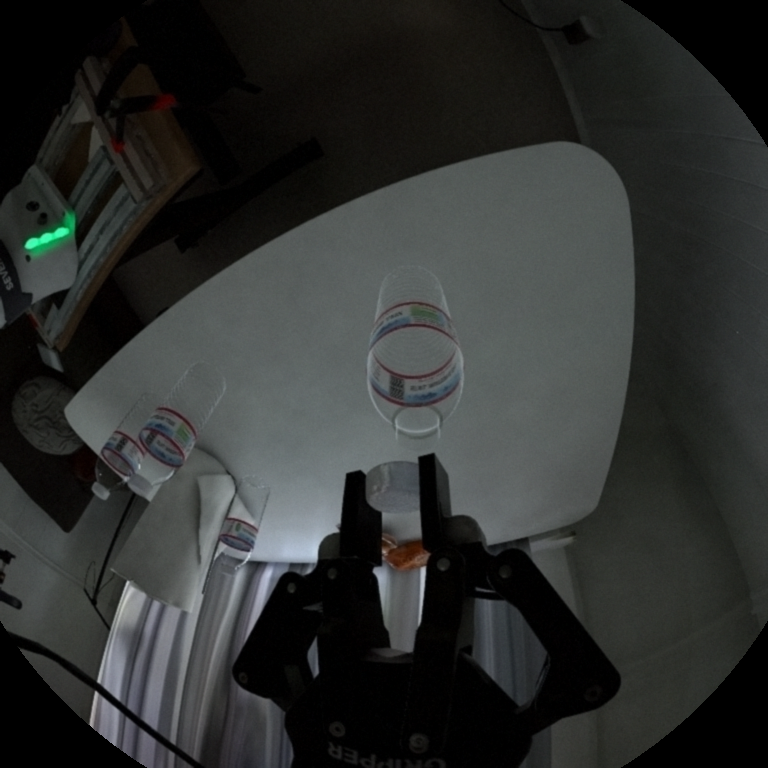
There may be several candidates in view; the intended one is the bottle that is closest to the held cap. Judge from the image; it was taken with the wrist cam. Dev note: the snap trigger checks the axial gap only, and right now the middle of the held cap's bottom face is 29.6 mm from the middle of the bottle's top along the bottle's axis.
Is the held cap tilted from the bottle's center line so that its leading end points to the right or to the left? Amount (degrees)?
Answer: Left, 2°
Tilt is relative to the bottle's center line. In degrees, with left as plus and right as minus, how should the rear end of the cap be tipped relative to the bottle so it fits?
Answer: +2°
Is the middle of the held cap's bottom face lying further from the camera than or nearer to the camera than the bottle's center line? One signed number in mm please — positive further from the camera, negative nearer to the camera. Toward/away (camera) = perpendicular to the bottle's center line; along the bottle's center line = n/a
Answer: -6.5
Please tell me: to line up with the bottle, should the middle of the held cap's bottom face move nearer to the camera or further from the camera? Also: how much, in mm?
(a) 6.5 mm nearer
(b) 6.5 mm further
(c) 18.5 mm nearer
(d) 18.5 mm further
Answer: b
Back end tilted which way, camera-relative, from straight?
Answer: Away from the camera.
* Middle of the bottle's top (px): (417, 436)
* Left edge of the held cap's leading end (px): (366, 478)
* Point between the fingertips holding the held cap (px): (397, 473)
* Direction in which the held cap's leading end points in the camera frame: [0.01, -0.69, 0.72]
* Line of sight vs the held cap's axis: 61°
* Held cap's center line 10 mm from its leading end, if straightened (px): (398, 497)
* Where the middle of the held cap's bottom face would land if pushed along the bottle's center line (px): (400, 428)
